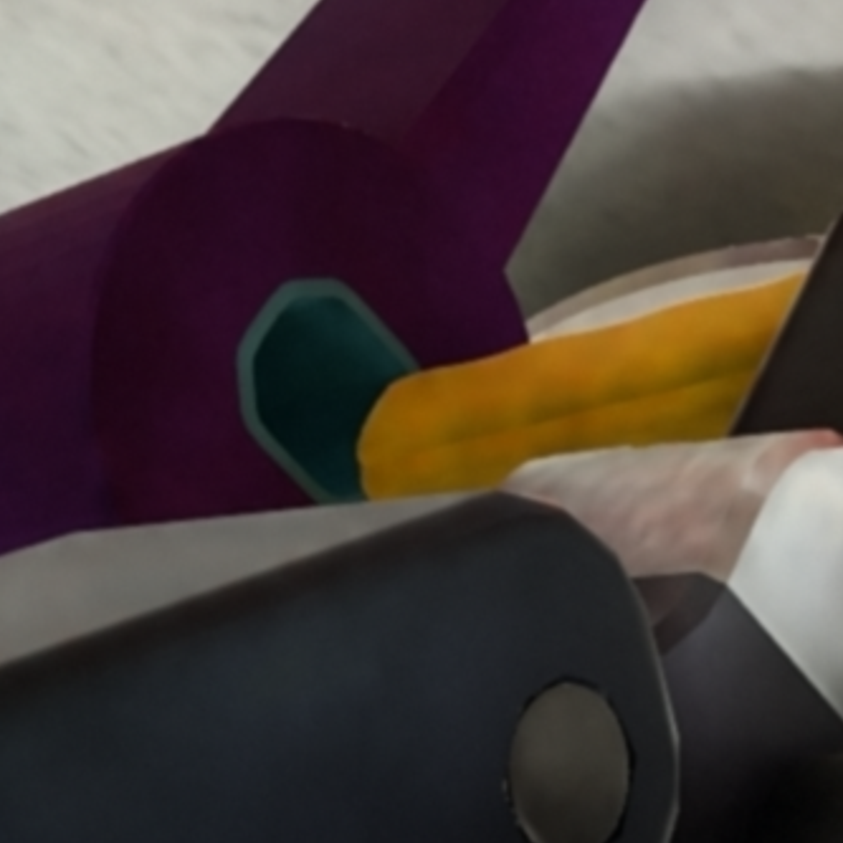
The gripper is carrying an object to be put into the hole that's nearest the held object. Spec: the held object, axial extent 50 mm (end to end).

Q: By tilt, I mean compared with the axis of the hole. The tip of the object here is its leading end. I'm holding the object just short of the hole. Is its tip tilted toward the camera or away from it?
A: Toward the camera.
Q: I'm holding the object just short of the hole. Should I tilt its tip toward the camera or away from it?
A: Away from the camera.
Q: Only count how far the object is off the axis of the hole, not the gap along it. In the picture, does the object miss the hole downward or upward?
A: It misses downward in the picture.
